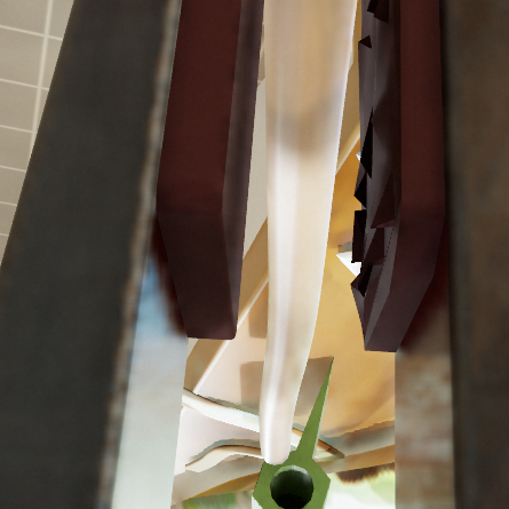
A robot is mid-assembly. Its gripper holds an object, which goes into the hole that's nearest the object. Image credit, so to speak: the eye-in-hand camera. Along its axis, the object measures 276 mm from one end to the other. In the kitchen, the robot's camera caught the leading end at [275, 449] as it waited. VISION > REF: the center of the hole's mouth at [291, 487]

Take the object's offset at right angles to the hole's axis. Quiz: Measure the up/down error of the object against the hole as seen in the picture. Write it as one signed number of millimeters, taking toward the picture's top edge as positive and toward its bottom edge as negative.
+5.4 mm
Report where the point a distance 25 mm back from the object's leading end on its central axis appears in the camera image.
[276, 433]
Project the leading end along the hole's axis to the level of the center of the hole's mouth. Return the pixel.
[274, 469]
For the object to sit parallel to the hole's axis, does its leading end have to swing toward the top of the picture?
No
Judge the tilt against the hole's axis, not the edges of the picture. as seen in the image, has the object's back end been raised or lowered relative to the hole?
it's been lowered.
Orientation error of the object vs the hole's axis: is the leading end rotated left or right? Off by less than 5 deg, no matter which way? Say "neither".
neither
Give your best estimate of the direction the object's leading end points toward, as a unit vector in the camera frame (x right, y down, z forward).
[-0.02, 0.51, 0.86]
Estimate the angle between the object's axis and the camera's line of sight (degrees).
10 deg
